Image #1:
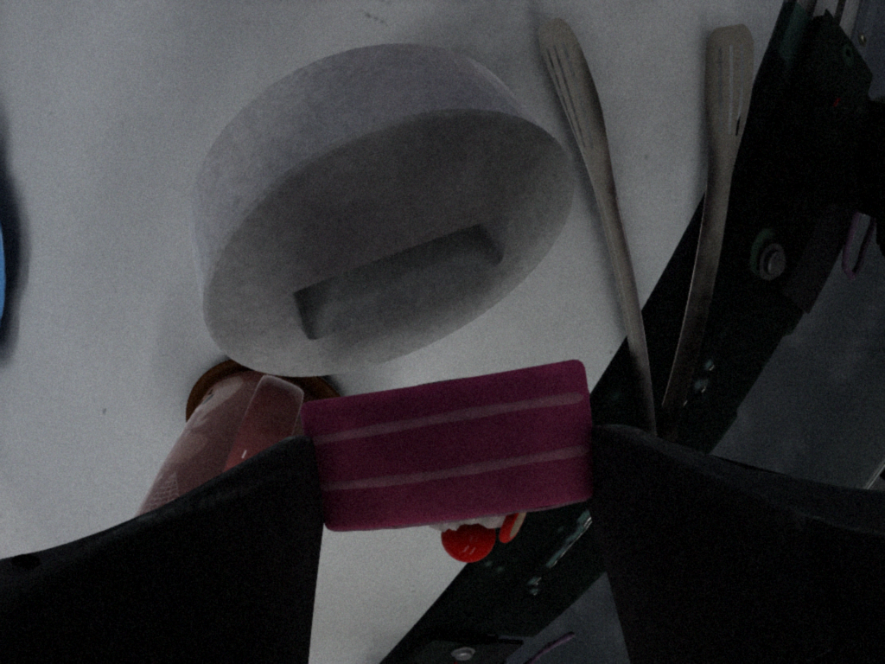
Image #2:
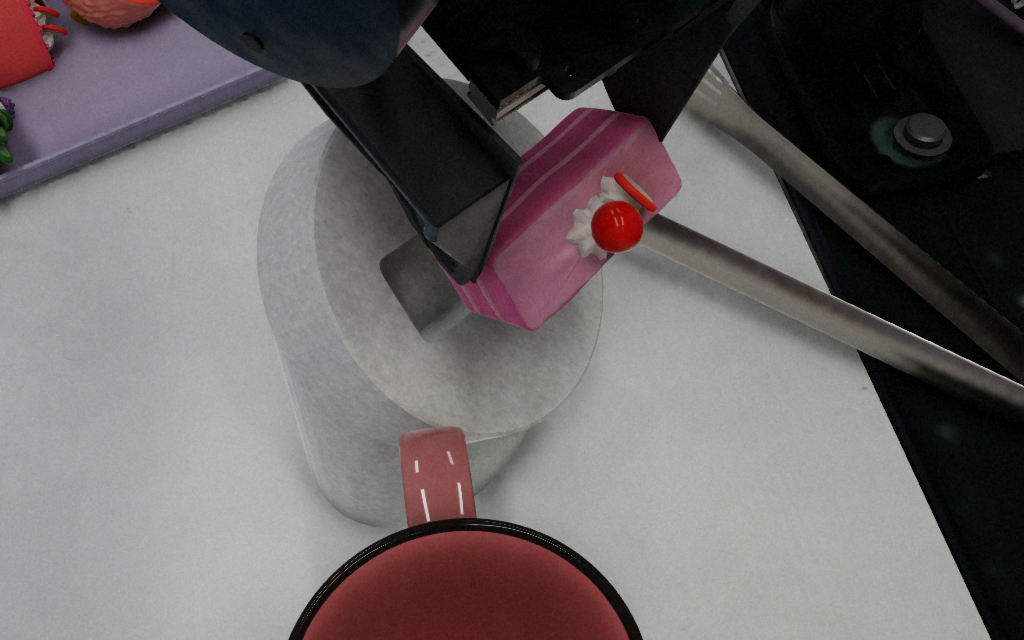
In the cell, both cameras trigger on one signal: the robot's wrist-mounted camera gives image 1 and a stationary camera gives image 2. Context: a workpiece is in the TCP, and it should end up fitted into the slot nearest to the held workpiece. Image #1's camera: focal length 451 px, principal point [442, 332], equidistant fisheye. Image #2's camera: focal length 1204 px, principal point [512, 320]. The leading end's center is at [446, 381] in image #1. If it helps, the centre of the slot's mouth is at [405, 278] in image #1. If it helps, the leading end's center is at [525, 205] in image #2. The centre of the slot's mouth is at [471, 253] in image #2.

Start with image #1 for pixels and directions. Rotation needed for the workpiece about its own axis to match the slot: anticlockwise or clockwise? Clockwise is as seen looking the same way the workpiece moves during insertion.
Clockwise
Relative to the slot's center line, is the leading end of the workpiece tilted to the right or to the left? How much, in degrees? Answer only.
18° right
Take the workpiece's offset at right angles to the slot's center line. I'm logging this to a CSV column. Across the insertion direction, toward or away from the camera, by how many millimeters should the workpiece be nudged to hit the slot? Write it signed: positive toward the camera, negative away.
-8.7
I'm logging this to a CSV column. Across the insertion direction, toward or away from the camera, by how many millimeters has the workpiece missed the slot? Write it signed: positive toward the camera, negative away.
8.7
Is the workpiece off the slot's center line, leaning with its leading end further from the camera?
No
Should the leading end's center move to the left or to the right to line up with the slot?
Right
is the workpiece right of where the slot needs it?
no
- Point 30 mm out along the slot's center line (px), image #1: [447, 364]
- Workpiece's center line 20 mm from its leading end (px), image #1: [457, 459]
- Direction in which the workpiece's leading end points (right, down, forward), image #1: [-0.14, -0.98, 0.15]
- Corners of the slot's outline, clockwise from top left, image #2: [375, 263], [509, 164], [554, 242], [428, 348]
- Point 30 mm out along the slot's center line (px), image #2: [532, 229]
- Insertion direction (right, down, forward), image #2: [-0.64, 0.20, 0.74]
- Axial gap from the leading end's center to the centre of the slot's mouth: 0.0365 m
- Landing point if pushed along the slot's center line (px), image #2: [451, 236]
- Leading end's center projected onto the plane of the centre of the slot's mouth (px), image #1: [391, 268]
